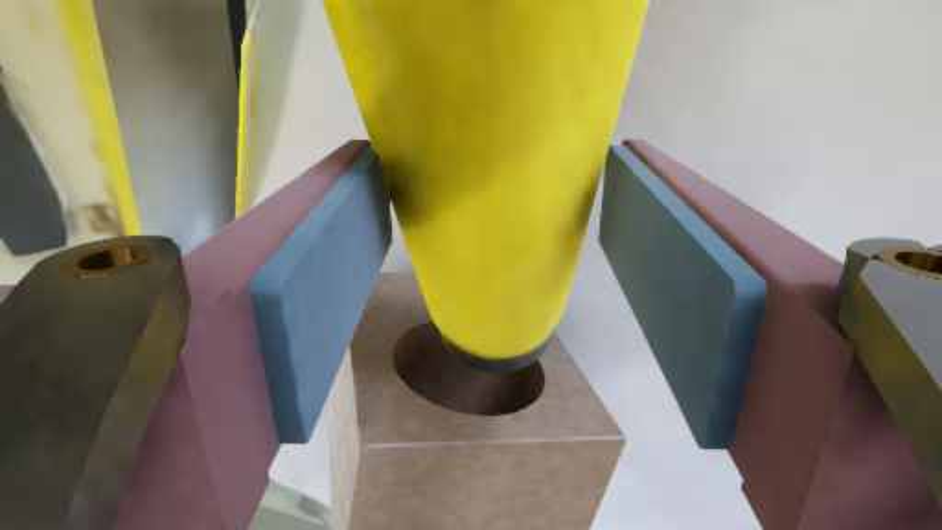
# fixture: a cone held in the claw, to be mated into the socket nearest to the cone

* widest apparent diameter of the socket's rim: 155 px
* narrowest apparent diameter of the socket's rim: 90 px
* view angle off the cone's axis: 35 degrees
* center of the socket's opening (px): (469, 362)
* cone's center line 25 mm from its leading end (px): (495, 263)
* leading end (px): (497, 322)
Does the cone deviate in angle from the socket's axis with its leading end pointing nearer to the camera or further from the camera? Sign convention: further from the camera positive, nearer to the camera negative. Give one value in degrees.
+26
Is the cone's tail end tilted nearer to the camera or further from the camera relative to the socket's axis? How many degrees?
26 degrees nearer
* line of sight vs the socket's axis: 56 degrees
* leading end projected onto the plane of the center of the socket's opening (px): (486, 365)
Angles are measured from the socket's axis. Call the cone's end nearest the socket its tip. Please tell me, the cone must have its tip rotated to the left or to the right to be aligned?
To the left.
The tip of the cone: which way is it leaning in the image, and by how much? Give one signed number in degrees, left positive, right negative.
-10°
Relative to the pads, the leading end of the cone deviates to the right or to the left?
right
